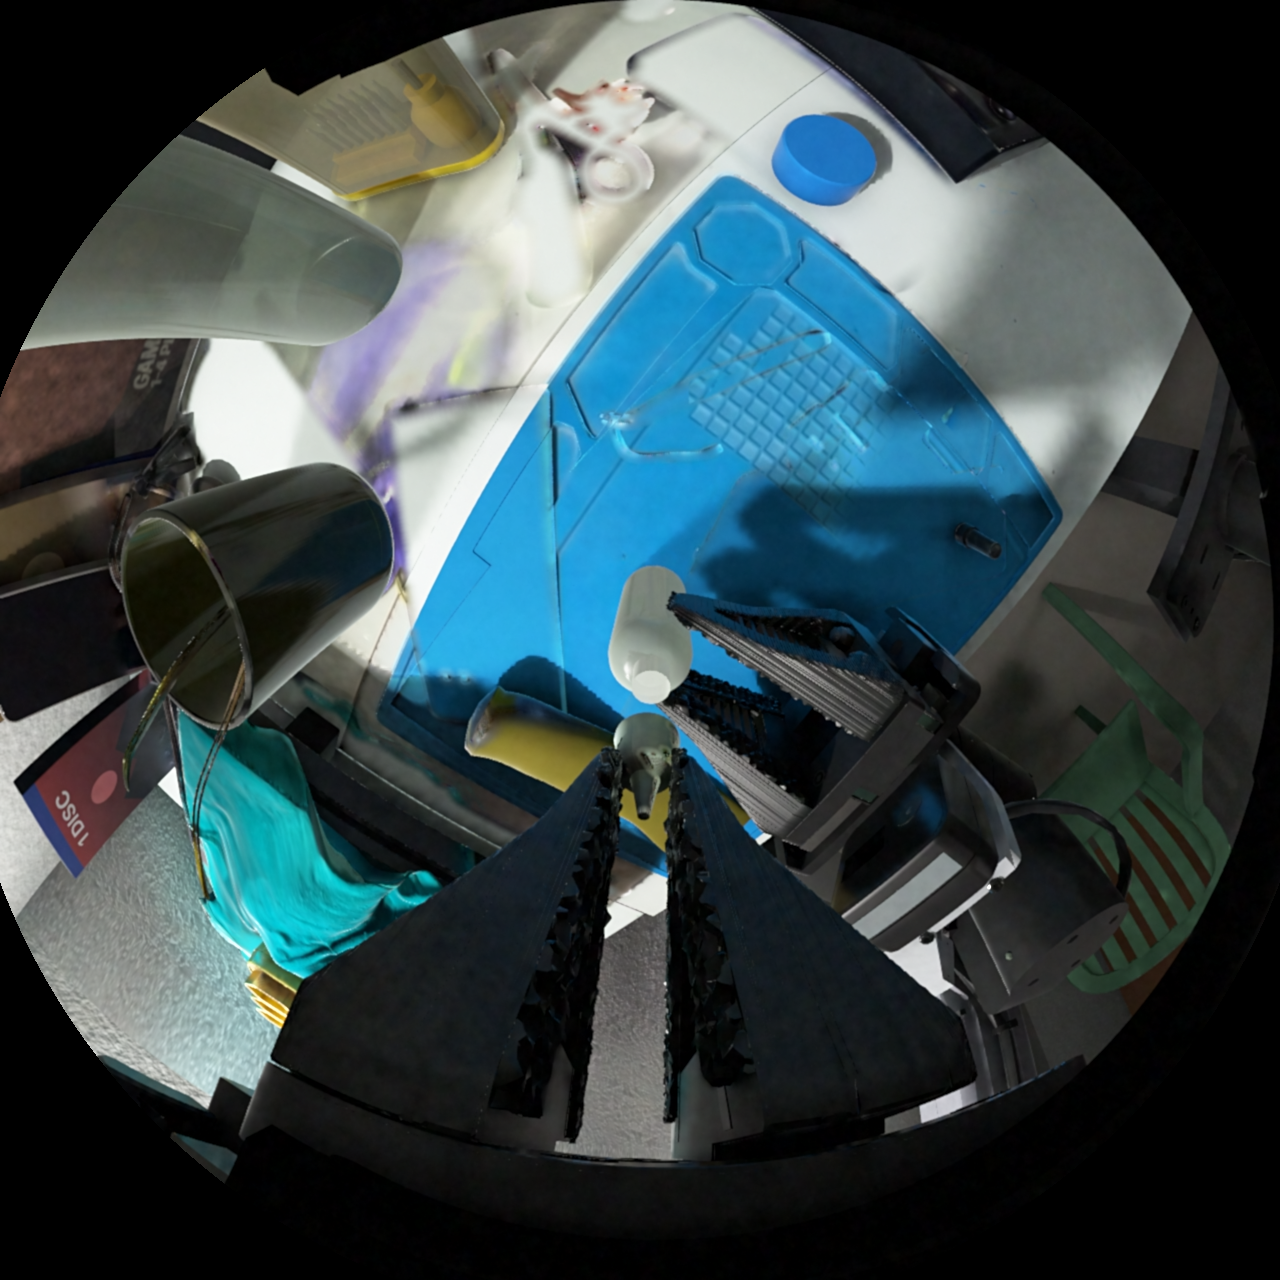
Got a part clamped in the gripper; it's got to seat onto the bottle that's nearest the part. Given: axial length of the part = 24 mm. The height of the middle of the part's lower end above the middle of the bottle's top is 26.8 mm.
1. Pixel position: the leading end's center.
[647, 738]
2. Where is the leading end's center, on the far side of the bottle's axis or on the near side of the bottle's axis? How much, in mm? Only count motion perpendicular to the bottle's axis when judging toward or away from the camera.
2.9 mm to the near side
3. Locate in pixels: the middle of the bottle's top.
[650, 687]
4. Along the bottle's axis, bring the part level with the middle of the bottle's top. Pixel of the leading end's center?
[650, 678]
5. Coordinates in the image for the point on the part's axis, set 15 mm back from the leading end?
[644, 784]
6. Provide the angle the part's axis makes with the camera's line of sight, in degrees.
39
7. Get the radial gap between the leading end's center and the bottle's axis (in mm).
2.9
